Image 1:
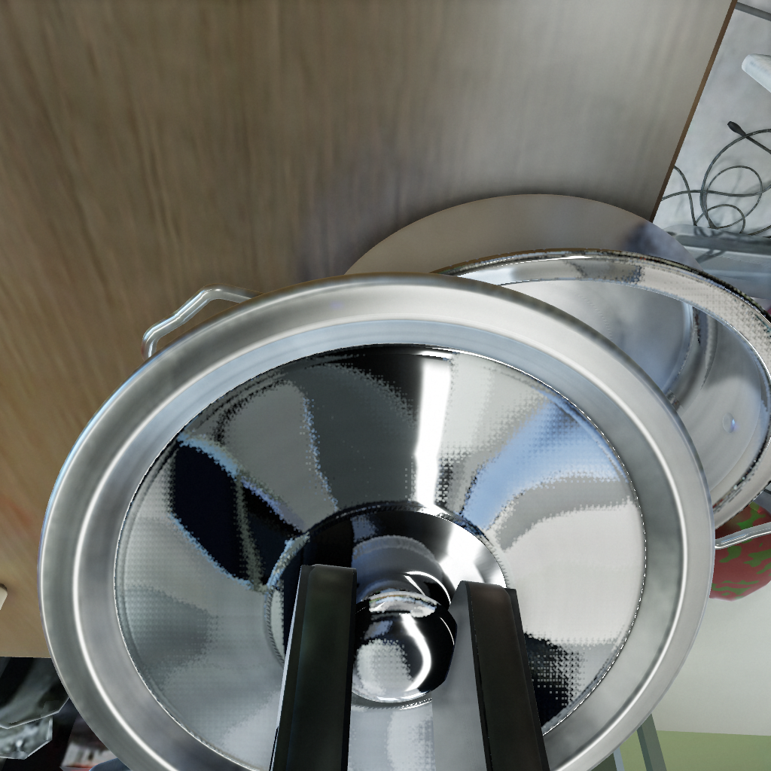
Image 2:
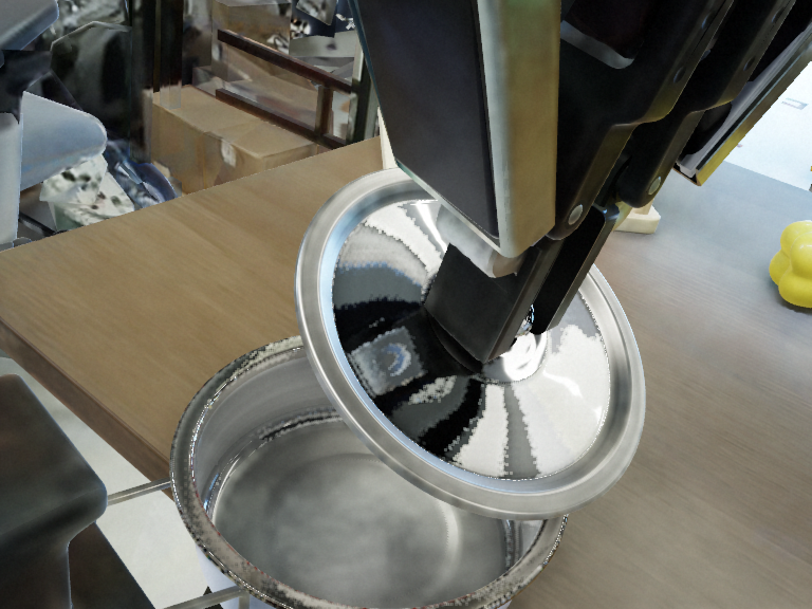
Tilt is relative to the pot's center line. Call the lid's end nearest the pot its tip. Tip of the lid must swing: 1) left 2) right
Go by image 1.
2

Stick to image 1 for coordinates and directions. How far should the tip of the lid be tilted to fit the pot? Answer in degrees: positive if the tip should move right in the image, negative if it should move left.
+9°

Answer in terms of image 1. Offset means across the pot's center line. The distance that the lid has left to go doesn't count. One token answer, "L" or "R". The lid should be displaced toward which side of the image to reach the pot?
R

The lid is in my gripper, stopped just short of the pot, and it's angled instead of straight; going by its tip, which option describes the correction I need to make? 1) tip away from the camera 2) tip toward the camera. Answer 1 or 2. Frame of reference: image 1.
2

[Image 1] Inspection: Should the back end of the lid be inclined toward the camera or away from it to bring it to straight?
The back end should be inclined 25° away from the camera.

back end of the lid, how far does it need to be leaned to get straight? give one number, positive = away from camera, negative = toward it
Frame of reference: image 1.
+25°

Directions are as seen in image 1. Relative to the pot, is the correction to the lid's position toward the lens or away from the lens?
Away from the lens
